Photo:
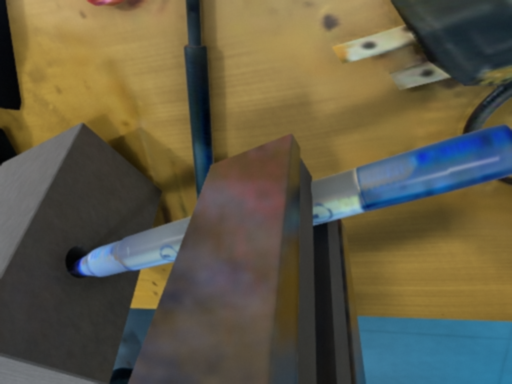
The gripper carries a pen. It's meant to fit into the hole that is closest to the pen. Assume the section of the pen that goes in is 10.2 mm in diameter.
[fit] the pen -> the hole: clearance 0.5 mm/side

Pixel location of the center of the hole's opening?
[80, 261]
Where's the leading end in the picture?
[67, 271]
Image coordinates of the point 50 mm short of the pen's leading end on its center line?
[190, 237]
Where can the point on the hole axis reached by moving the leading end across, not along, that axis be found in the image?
[81, 261]
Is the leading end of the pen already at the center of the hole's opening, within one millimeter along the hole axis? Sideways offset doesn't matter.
yes
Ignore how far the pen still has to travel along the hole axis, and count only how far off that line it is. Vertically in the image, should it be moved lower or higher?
Higher
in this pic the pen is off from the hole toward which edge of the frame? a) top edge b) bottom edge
b
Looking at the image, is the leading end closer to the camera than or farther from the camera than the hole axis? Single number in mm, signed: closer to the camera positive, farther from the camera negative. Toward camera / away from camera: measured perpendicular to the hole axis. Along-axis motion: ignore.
+5.8
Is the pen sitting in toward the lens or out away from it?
in
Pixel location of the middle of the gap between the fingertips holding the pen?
[281, 206]
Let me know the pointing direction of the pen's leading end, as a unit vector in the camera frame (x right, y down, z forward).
[-0.87, 0.27, 0.42]
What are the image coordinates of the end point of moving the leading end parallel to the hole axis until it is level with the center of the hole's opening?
[66, 271]
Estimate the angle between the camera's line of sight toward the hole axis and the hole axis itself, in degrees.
38.6 degrees
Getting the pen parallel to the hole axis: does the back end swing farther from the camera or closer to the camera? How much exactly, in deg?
farther, 0.8 degrees
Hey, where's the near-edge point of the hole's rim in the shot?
[65, 265]
